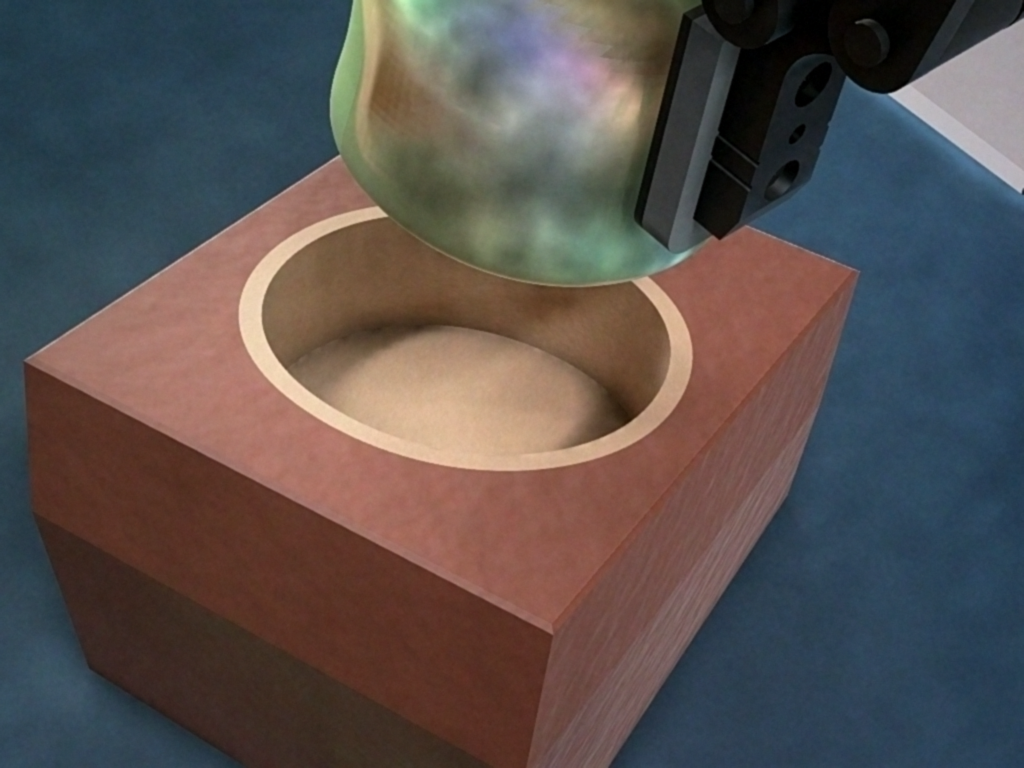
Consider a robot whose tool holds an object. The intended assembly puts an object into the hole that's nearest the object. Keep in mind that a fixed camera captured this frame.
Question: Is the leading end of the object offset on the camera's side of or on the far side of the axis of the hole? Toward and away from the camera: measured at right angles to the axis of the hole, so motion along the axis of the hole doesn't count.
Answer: far side
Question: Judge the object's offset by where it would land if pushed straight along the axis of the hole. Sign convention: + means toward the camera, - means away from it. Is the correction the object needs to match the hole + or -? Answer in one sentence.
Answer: The correction is +.
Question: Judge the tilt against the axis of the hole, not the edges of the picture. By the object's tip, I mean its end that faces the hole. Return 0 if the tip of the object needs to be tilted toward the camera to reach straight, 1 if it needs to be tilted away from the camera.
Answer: 0
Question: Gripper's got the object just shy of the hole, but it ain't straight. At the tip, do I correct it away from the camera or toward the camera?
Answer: Toward
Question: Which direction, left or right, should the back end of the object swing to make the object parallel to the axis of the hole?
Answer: left
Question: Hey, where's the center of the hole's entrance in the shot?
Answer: [468, 323]
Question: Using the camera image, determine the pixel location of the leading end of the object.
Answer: [531, 156]
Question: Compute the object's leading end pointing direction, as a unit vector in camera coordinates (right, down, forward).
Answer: [-0.19, 0.69, 0.70]
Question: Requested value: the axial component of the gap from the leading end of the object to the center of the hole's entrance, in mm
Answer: 28.8 mm
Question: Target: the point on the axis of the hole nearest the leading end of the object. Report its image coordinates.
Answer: [490, 168]
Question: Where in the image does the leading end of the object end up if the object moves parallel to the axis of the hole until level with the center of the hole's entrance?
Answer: [507, 310]
